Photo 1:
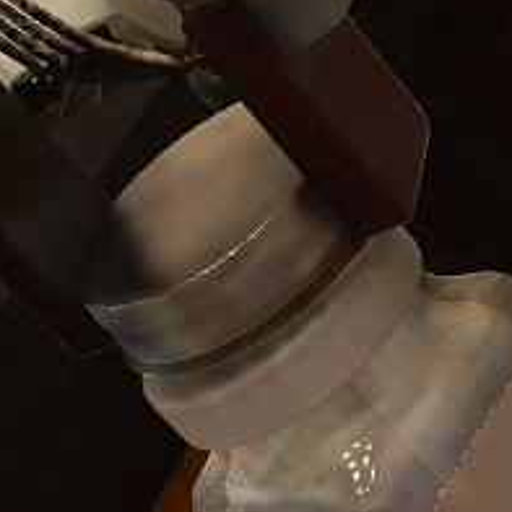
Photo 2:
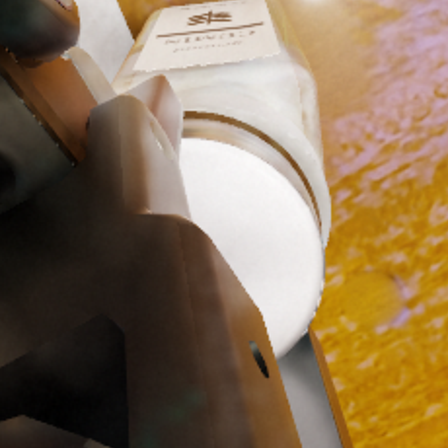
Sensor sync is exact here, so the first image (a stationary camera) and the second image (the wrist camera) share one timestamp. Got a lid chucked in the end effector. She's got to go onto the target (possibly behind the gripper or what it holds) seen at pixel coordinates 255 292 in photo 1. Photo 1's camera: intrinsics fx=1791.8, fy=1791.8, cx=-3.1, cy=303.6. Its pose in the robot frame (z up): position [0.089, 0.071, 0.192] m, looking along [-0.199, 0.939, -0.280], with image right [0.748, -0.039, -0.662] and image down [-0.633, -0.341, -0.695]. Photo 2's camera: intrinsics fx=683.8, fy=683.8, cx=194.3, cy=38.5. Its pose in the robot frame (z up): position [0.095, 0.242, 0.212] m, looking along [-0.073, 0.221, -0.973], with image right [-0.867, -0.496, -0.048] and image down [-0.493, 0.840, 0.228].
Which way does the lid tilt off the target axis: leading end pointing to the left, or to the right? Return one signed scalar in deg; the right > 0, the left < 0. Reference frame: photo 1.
-1
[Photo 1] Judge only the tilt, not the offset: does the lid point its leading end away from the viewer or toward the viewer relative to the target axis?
Away
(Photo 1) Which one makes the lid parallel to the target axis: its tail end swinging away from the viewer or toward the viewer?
Away
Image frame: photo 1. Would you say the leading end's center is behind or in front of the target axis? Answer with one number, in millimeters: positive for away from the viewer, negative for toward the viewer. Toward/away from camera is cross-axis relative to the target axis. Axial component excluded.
+3.1
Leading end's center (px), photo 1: (254, 259)
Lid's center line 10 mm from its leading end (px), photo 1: (210, 207)
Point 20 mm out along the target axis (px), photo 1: (159, 185)
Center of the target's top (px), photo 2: (215, 219)
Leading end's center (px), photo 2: (192, 234)
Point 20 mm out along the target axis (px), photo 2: (212, 286)
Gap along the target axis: 2.4 mm
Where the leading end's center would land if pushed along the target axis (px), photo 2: (192, 227)
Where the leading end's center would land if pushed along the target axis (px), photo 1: (265, 272)
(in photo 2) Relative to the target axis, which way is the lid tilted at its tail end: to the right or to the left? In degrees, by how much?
0°
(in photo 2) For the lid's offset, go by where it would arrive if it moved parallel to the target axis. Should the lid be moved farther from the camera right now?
No
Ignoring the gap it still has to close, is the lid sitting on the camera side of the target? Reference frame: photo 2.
No
